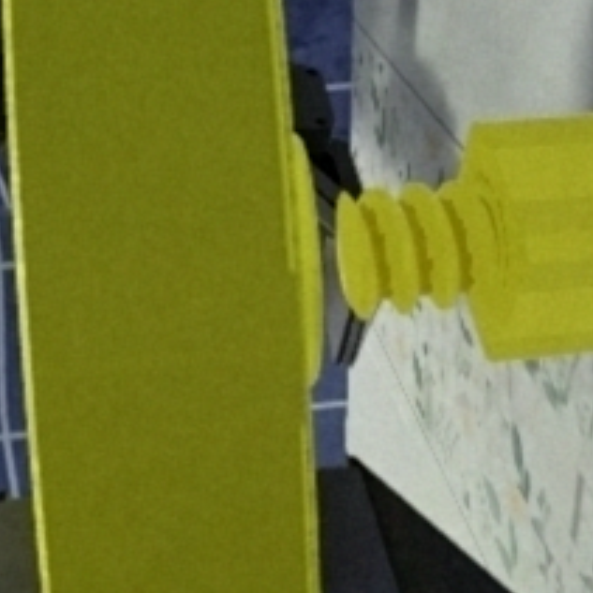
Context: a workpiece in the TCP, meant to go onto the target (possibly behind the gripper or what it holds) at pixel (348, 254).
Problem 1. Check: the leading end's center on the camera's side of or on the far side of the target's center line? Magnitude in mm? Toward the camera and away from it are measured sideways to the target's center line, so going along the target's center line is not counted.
Unclear from this view: probably between 5.0 mm to the camera's side and 6.0 mm to the far side. I'd look again from closer, or from another side.

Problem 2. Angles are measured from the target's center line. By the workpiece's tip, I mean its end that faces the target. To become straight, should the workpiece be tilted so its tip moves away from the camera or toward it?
It should be tilted so its tip moves away from the camera.

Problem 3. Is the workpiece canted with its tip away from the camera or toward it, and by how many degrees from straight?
Tip toward the camera, 2°
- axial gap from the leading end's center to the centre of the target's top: 8.3 mm
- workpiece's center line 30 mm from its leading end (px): [115, 272]
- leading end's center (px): [302, 259]
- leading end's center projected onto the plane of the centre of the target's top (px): [352, 255]
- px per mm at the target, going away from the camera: 1.2
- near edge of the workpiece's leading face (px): [321, 258]
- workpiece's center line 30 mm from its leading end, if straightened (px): [116, 276]
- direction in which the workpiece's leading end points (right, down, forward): [0.99, -0.07, 0.12]
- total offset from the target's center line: 3.0 mm
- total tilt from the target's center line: 2 degrees
